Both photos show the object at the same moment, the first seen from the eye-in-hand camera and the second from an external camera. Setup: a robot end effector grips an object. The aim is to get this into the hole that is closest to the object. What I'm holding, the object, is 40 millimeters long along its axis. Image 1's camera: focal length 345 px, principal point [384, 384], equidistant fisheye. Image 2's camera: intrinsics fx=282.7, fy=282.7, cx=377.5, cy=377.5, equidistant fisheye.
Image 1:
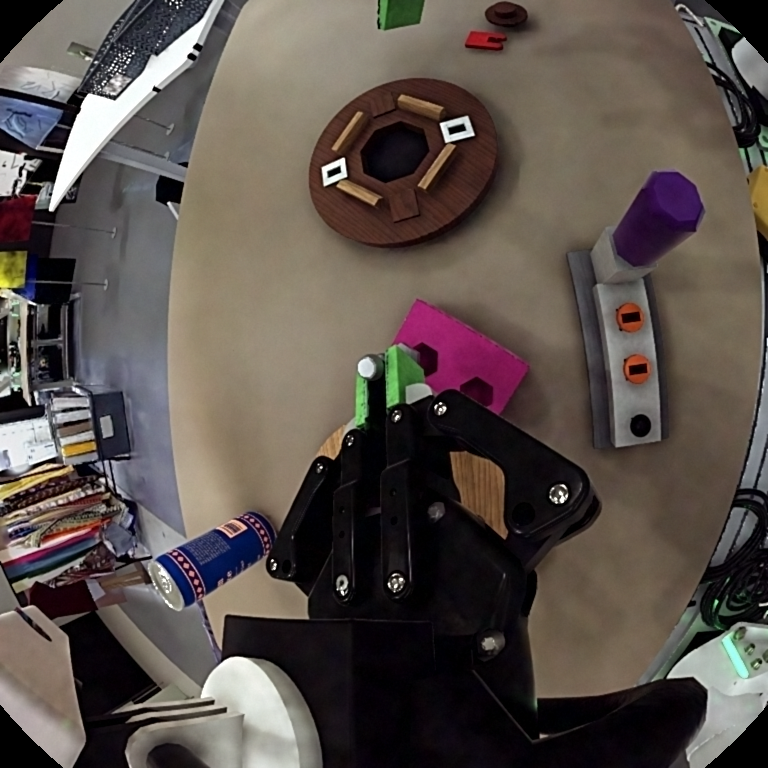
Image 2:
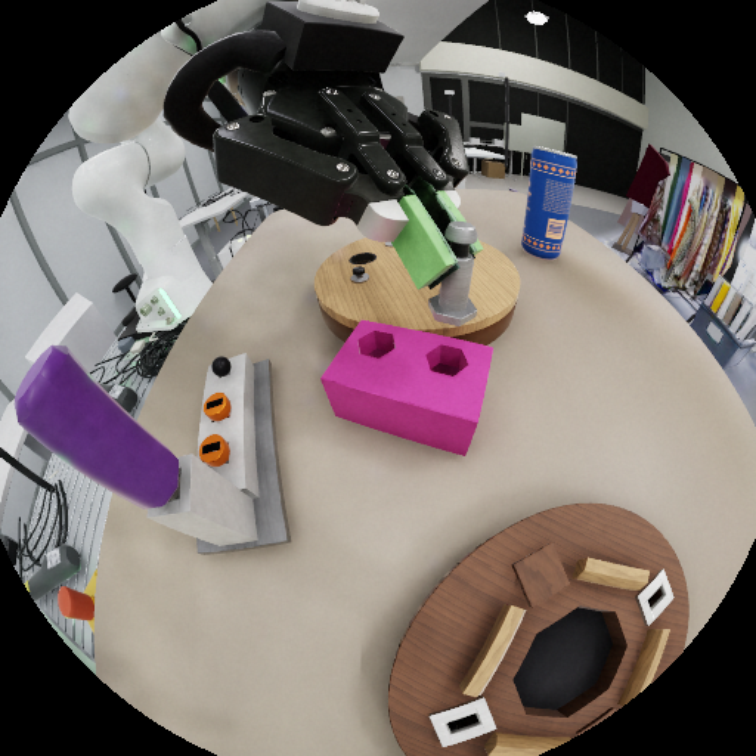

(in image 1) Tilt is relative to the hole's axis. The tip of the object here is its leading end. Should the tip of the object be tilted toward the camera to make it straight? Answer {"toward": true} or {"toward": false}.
{"toward": false}
